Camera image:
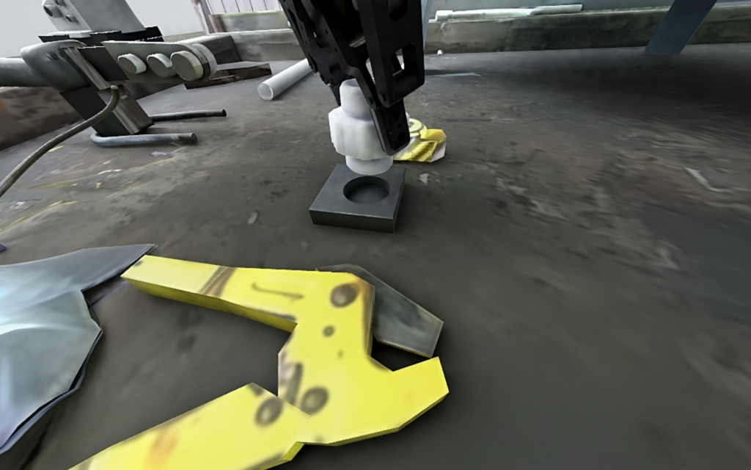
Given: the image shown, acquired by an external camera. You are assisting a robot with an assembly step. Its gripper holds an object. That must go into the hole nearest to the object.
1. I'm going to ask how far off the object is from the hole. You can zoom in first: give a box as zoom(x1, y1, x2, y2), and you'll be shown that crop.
zoom(270, 90, 450, 270)
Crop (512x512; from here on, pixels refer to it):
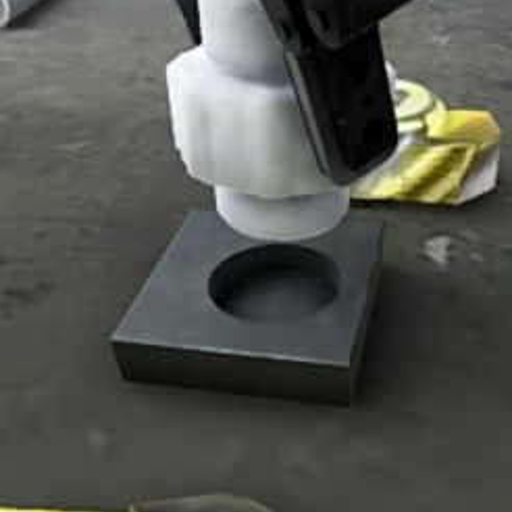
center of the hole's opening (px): (274, 280)
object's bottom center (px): (282, 211)
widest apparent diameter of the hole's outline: 135 px
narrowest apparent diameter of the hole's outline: 78 px
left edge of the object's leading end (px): (220, 212)
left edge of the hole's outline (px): (207, 285)
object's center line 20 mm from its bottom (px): (281, 150)
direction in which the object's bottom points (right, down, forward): [0.00, 0.73, 0.68]
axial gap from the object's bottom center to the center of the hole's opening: 17.0 mm
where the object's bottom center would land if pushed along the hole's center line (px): (285, 255)
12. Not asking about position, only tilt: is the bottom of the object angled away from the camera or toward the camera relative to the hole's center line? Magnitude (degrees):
2° toward
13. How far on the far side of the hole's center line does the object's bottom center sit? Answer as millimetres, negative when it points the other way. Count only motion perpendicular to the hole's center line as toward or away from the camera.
+14.3
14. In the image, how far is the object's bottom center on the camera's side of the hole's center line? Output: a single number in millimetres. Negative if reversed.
-14.3
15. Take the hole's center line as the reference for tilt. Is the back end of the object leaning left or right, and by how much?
Right, 3°
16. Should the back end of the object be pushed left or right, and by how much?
Left, 3°
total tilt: 4°
